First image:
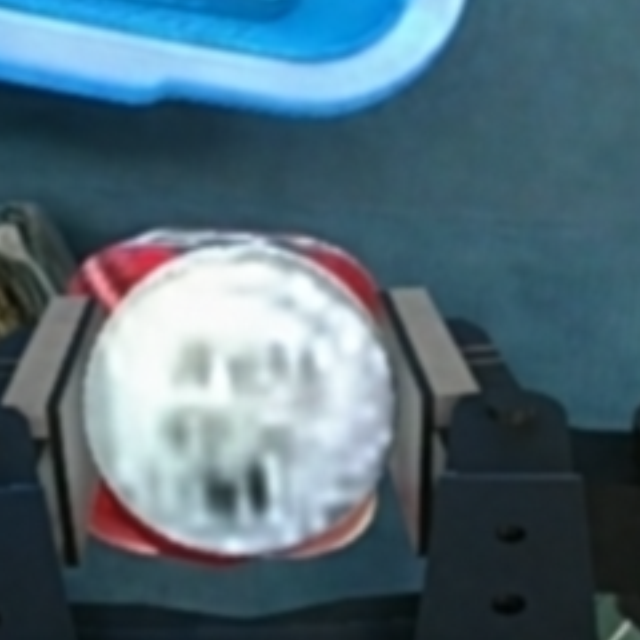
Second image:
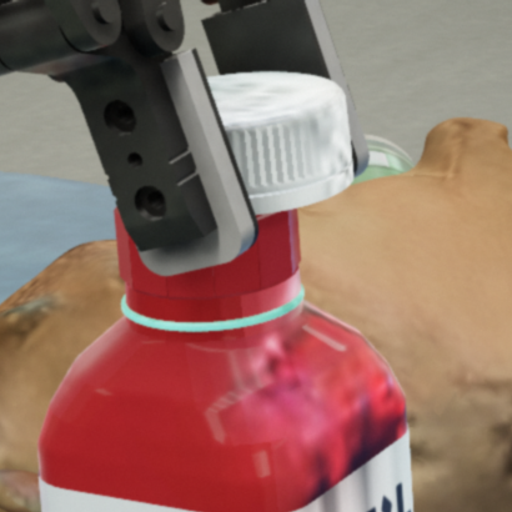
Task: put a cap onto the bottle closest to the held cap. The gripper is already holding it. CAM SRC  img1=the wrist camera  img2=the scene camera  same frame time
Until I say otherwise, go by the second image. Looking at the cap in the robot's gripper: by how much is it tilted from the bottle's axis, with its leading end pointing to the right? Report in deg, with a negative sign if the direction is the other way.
1
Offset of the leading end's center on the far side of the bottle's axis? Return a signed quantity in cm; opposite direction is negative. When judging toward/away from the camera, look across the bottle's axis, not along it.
-1.0
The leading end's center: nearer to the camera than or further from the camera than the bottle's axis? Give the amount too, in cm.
Nearer, 1.0 cm
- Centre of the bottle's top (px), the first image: (214, 457)
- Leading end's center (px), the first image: (242, 386)
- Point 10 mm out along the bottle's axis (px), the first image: (211, 474)
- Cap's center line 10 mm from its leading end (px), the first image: (241, 400)
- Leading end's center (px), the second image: (245, 185)
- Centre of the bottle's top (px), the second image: (205, 202)
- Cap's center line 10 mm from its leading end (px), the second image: (240, 132)
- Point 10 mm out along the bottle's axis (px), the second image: (201, 151)
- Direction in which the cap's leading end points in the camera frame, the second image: [0.10, 0.95, 0.30]
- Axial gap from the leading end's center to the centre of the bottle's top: 0.6 cm
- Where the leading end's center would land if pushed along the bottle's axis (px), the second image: (247, 214)
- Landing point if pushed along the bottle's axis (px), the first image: (242, 379)
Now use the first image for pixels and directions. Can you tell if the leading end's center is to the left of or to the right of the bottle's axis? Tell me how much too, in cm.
Right, 0.4 cm
